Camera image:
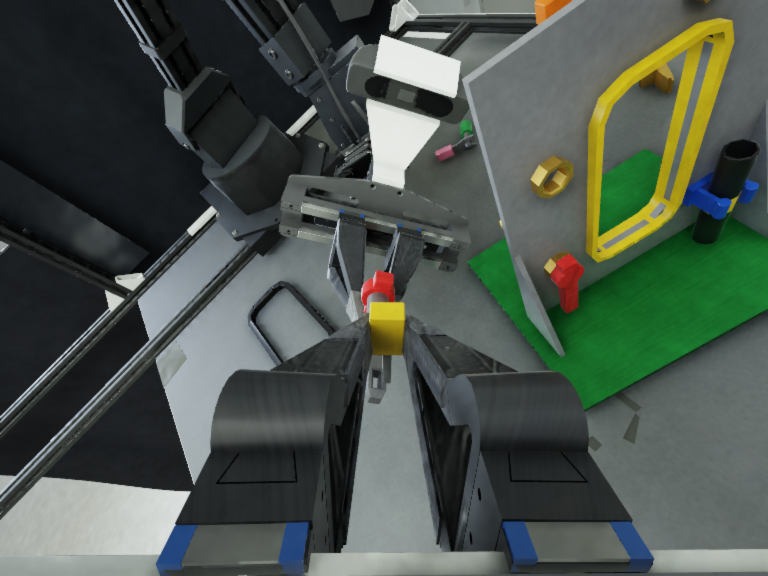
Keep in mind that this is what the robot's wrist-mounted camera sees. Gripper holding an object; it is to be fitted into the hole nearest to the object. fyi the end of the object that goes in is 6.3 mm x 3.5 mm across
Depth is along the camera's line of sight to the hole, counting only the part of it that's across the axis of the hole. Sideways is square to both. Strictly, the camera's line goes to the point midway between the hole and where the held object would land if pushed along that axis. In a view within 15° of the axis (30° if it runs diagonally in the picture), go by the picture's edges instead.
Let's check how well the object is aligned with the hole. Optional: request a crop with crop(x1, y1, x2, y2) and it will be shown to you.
crop(350, 340, 470, 460)
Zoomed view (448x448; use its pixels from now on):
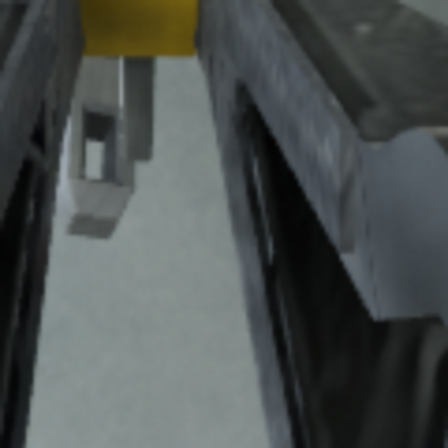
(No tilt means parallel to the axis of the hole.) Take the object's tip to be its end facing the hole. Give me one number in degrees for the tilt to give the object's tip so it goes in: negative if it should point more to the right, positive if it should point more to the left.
+14°
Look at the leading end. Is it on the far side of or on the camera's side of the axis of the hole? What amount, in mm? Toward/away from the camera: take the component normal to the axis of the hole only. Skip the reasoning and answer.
camera's side, 8.5 mm
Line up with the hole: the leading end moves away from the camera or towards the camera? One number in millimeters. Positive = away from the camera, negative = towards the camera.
8.5
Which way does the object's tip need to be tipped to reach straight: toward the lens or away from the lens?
Toward the lens, by 7°.
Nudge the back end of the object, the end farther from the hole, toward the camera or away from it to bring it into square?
Away from it
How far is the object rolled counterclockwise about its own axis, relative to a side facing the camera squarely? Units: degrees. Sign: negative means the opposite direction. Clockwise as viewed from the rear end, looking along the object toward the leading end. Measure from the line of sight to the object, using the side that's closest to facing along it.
0
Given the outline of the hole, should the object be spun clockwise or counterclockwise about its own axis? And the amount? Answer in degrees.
0°
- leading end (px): [137, 148]
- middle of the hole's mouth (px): [102, 142]
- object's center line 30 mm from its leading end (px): [138, 2]
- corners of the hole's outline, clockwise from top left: [87, 106], [120, 111], [119, 180], [84, 175]
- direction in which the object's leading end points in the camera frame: [0.00, 0.68, 0.73]
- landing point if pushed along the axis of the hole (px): [102, 210]
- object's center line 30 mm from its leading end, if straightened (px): [217, 5]
